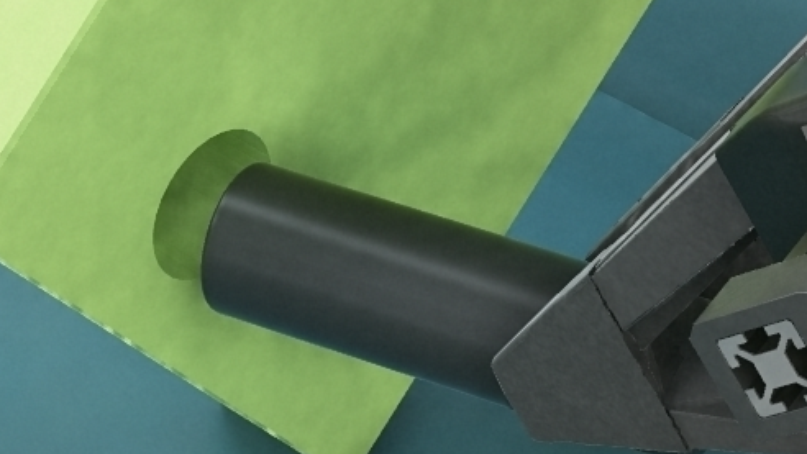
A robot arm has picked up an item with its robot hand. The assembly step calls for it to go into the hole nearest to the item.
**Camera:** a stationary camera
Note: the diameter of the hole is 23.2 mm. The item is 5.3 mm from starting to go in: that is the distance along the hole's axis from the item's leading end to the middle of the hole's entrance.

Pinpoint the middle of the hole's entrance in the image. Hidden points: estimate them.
[212, 204]
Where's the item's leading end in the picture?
[237, 236]
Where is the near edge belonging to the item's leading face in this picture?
[209, 216]
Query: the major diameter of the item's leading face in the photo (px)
158 px
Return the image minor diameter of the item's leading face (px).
64 px
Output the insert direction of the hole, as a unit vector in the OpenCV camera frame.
[-0.71, -0.42, 0.57]
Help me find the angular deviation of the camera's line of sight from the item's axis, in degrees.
66°
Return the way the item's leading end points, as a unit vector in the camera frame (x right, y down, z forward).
[-0.87, -0.28, 0.41]
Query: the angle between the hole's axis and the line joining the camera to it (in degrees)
55°
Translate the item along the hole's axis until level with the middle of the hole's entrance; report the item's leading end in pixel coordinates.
[210, 220]
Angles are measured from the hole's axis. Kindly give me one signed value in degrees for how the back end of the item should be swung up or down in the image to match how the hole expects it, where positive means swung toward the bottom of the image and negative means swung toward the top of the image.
+12°
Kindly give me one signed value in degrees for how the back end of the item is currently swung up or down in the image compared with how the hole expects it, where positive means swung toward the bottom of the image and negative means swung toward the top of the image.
-12°
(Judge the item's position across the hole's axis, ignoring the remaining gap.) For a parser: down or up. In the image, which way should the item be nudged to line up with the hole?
up
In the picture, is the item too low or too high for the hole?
It's too low in the picture.
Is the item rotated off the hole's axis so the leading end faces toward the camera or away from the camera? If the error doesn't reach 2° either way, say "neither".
Toward
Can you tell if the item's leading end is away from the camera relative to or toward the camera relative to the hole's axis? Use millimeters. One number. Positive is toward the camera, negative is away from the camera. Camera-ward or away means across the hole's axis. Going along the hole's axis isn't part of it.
-1.4
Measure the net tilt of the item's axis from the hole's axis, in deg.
15°
